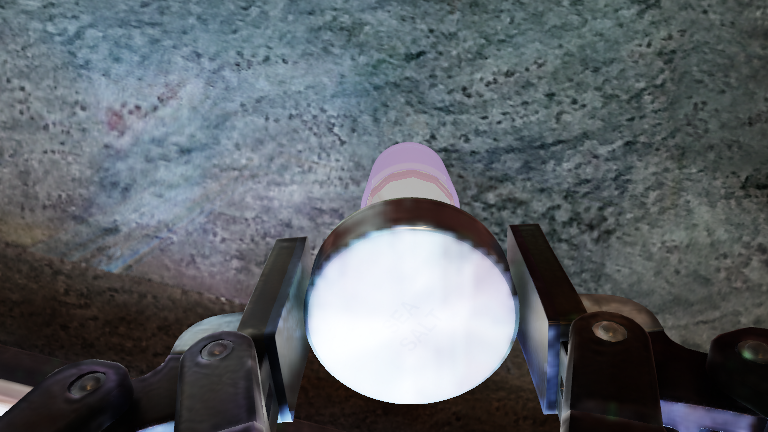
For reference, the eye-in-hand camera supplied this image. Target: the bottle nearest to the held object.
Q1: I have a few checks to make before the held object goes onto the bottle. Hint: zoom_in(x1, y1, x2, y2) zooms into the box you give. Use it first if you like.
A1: zoom_in(150, 12, 570, 432)
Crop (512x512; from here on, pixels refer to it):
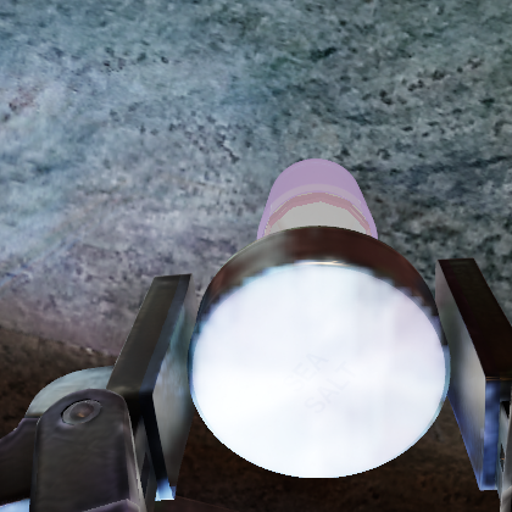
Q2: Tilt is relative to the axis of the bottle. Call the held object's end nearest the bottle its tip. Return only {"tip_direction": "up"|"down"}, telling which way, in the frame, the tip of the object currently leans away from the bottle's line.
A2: {"tip_direction": "up"}
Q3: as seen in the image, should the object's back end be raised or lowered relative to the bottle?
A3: it should be raised.
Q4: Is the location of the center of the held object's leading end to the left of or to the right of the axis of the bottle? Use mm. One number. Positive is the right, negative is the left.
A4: -1.5
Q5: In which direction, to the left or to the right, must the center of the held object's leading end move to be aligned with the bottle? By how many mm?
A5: 1.5 mm right
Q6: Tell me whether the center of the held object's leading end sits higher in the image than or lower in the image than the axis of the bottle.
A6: Higher
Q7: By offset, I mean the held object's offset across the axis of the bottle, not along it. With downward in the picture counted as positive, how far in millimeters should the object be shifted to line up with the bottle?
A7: +11.4 mm
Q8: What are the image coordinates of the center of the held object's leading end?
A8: x=317, y=335
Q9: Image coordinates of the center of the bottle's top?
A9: x=317, y=254
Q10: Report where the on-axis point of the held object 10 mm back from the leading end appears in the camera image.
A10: x=317, y=366
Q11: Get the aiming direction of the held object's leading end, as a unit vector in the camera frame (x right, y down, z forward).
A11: [0.03, -0.42, 0.91]
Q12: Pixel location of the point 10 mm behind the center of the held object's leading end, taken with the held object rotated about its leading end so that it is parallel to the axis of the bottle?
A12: x=317, y=357
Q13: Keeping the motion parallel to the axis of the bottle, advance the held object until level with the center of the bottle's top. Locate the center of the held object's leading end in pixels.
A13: x=313, y=221
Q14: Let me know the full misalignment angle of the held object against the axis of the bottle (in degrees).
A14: 10
